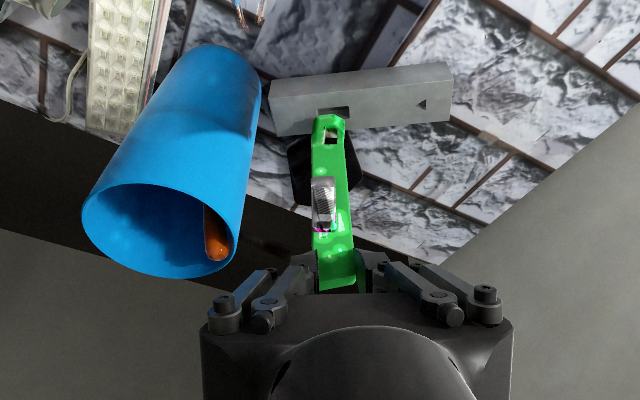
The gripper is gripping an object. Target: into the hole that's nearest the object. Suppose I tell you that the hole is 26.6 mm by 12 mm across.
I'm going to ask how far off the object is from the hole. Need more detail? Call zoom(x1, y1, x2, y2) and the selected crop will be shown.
zoom(280, 90, 390, 200)
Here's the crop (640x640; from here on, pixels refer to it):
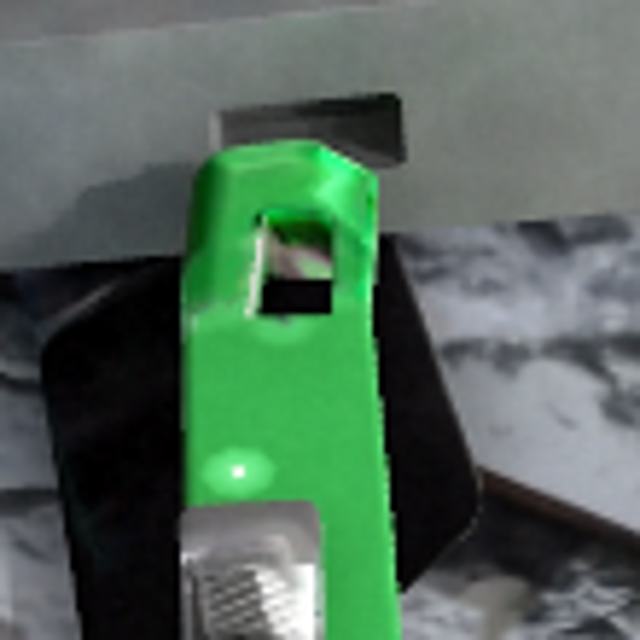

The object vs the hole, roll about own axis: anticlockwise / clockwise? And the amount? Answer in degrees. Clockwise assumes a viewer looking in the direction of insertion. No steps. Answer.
Clockwise, 6°

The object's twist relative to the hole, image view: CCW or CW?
CW

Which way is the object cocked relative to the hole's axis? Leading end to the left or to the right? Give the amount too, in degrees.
0°

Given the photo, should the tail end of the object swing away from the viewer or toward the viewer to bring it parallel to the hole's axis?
Toward

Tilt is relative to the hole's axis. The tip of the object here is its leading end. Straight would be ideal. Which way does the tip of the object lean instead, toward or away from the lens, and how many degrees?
Toward the lens, 3°
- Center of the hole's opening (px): (308, 138)
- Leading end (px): (280, 167)
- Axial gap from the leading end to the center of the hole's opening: 6.8 mm
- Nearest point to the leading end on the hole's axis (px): (308, 166)
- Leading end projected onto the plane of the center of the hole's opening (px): (280, 139)
